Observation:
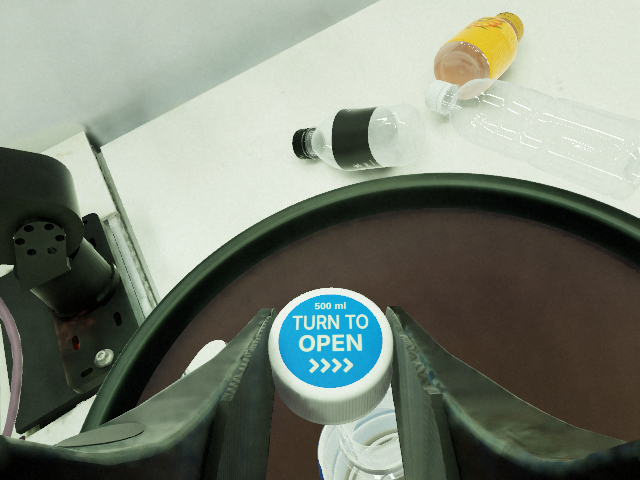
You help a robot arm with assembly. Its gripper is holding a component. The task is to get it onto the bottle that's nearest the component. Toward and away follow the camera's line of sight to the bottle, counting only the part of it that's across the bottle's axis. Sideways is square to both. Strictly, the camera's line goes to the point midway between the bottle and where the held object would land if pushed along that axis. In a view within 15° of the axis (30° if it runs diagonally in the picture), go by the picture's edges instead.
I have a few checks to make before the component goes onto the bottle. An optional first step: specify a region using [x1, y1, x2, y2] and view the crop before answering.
[210, 200, 490, 480]
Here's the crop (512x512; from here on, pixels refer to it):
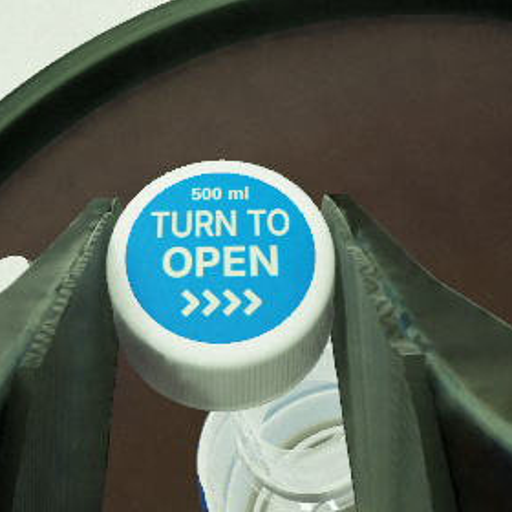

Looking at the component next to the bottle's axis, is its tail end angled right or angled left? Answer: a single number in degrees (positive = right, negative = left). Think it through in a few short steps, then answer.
Bottom at [223, 303]
10 mm back along its center line: [221, 270]
If it were straight, that would be at [207, 271]
The difference has a component of 12.8 px right
At about 7.49 px/mm, that's 12.8 / 7.49 = 1.7 mm
Its tail end leans asin(1.7 / 10) = 10° that way, so its bottom points left
Answer: 10

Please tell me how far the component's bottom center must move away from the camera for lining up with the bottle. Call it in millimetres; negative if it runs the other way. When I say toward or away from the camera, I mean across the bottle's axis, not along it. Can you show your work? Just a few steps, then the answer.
Bottom at [223, 303], bottle at [295, 389]
Gap along the axis ≈ 50.9 mm
Pushed straight on, it lands at [283, 421]
Its miss has a component of 23.7 px towards the camera
Scale that way ≈ 5.39 px/mm
Offset = 23.7 / 5.39 = 4.4 mm
Answer: 4.4

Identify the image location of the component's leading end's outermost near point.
[268, 403]

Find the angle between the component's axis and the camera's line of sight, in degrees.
25°

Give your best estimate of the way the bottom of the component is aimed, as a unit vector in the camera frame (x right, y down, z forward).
[0.05, 0.62, 0.78]
